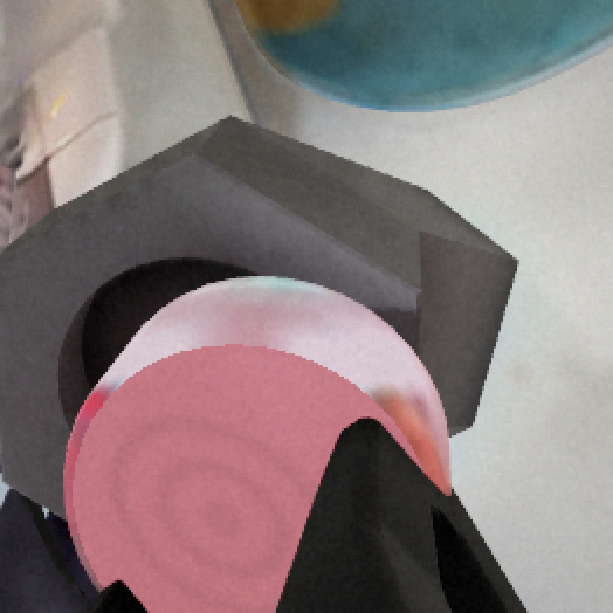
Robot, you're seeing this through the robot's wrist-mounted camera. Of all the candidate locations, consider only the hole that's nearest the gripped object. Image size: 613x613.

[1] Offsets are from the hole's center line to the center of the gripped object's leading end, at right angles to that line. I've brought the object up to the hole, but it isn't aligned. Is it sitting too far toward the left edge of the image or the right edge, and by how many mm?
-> The right edge, 12.9 mm
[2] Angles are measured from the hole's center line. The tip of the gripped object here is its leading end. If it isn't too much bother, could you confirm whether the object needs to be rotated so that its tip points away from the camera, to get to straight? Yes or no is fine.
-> No
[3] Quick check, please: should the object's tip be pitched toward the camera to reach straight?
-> Yes
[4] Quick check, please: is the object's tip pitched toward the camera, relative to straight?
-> No
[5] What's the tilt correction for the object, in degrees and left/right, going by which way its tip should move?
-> 2.2° left
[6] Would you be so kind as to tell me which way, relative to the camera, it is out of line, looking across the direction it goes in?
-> Toward the camera
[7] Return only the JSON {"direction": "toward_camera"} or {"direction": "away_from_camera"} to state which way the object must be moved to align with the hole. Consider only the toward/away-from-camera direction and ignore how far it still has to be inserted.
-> {"direction": "away_from_camera"}
